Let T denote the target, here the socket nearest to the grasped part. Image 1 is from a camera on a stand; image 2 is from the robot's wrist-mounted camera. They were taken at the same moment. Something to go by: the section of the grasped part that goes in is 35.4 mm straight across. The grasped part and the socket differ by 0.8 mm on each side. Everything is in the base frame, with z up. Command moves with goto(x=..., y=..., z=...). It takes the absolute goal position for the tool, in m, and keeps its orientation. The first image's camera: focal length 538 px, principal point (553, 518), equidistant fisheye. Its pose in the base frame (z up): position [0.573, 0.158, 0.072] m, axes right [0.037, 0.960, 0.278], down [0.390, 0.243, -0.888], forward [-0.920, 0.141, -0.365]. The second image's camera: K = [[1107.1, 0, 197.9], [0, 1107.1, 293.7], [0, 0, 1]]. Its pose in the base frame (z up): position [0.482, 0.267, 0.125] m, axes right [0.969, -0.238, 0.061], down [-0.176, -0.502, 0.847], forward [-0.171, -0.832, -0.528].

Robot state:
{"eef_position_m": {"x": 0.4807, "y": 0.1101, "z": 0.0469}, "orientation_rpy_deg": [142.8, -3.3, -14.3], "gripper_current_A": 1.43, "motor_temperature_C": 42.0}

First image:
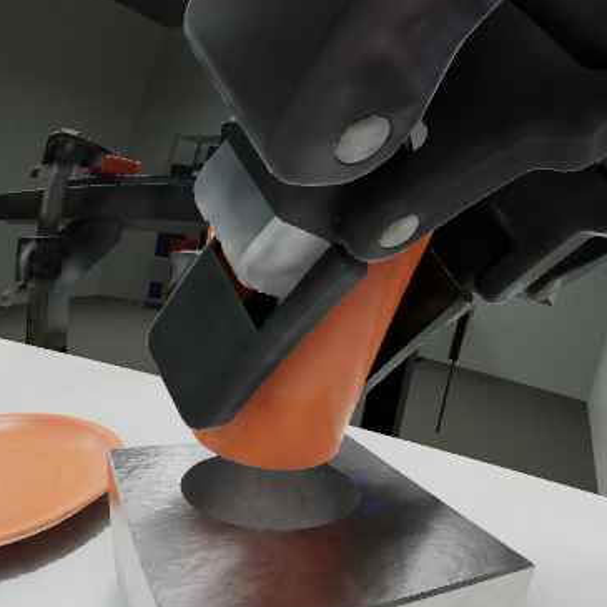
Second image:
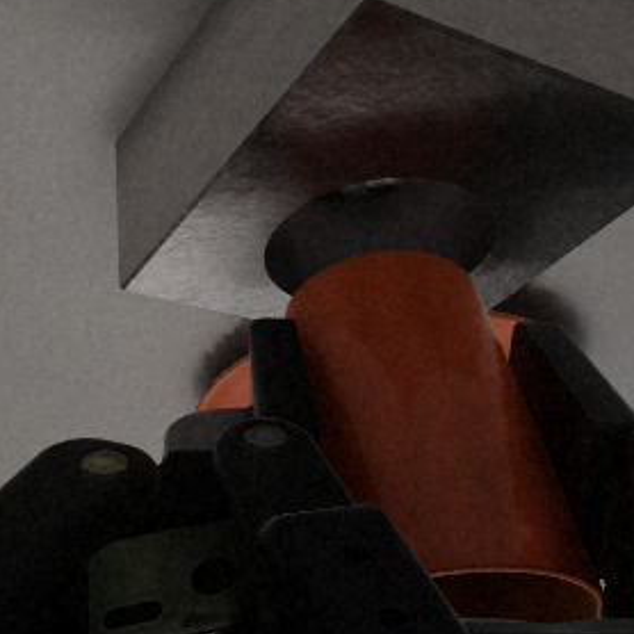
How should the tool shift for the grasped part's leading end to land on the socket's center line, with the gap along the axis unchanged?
goto(x=0.4824, y=0.1133, z=0.0469)
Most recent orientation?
[142.8, -3.3, -14.3]
